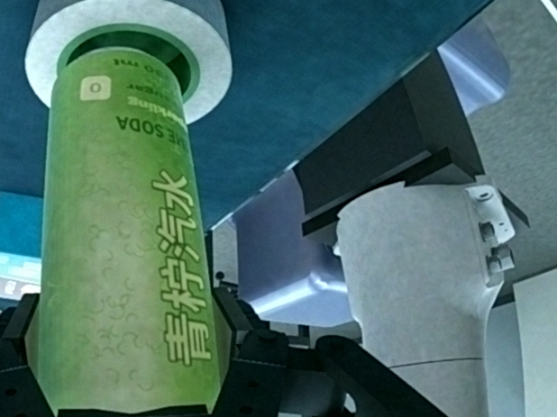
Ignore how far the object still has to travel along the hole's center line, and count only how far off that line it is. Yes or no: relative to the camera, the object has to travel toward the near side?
No
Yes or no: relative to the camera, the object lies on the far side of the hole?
No
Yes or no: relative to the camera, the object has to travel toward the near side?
No
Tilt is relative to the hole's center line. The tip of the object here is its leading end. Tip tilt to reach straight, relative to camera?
6° toward the camera.
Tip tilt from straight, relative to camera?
6° away from the camera.
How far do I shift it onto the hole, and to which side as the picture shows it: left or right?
5 mm to the right
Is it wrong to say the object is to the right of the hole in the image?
Yes
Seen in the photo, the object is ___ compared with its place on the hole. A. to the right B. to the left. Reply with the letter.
B
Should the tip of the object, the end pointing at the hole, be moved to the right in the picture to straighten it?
Yes
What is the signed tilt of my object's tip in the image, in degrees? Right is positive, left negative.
-5°
